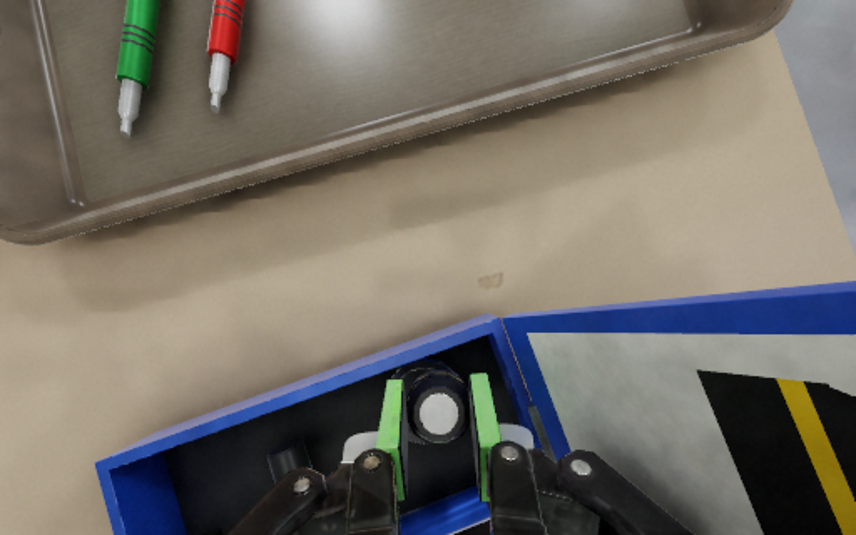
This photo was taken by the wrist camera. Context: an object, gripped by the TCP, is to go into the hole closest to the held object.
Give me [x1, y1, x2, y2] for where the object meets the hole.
[340, 340, 510, 510]
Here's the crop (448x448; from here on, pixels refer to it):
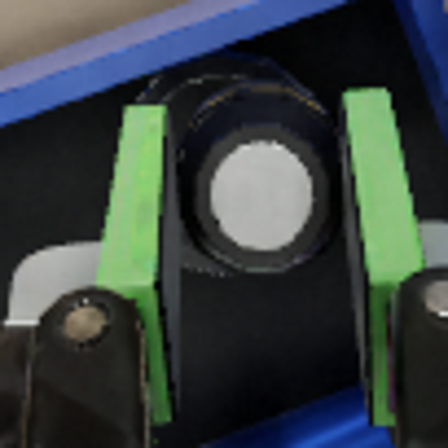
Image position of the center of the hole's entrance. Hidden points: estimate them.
[224, 164]
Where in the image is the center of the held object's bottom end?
[261, 162]
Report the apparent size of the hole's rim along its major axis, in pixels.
180 px
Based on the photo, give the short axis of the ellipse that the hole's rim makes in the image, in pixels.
174 px
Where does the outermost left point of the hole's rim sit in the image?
[136, 156]
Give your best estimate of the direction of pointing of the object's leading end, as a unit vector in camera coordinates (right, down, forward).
[0.03, 0.17, 0.98]
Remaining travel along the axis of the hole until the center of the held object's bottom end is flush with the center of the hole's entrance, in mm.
Hard to tell from this far: roughly 0 to 12 mm. A closer look would help.
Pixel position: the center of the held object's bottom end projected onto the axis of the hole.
[223, 174]
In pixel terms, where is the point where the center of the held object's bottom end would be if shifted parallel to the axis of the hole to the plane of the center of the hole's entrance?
[261, 153]
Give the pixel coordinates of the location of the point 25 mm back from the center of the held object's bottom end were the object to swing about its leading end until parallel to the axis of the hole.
[261, 214]
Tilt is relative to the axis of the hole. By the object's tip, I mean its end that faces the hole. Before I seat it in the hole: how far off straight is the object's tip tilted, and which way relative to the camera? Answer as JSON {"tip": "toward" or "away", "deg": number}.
{"tip": "away", "deg": 6}
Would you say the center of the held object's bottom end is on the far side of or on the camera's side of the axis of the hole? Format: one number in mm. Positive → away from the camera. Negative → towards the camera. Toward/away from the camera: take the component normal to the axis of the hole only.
-3
